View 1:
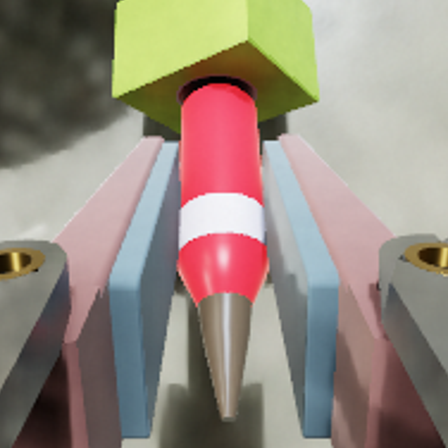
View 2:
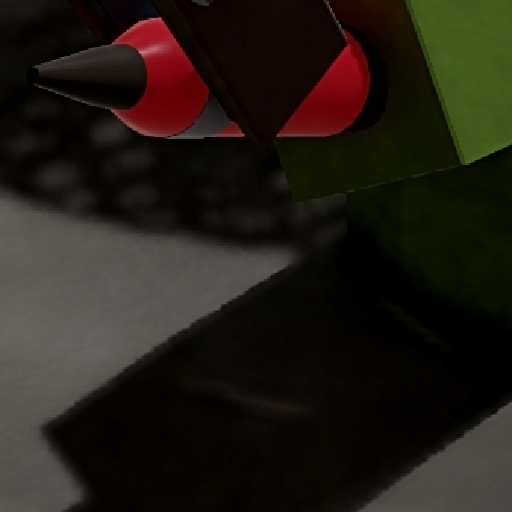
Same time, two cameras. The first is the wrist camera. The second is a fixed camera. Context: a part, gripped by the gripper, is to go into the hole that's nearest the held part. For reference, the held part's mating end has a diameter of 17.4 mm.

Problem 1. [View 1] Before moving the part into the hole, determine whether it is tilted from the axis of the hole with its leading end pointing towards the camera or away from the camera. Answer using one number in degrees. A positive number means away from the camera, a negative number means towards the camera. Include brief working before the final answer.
If it were straight, the part would be seen about 61° from end-on
It's seen about 43° from end-on
Its back end leans 61 - 43 = 18° towards the camera, so its leading end points away from the camera
=> +18
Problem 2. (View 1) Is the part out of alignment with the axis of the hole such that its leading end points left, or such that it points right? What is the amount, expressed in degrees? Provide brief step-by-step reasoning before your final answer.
Leading end at (218, 107)
50 mm back along its center line: (224, 295)
If it were straight, that would be at (223, 321)
The difference has a component of 1.3 px right
At about 5.11 px/mm, that's 1.3 / 5.11 = 0.3 mm
Its back end leans asin(0.3 / 50) = 0° that way
=> 0°
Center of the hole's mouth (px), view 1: (216, 96)
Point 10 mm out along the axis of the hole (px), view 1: (217, 133)
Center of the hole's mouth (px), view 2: (342, 76)
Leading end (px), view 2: (330, 79)
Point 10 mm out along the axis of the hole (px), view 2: (299, 94)
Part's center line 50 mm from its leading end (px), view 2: (129, 77)
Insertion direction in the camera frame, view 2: [0.68, -0.28, 0.67]
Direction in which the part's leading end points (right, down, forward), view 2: [0.61, 0.01, 0.79]
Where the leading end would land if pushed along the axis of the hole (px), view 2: (344, 73)
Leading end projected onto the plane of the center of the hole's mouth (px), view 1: (218, 95)
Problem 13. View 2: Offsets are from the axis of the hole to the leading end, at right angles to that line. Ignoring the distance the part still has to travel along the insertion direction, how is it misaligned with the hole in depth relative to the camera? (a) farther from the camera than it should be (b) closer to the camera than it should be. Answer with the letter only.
b
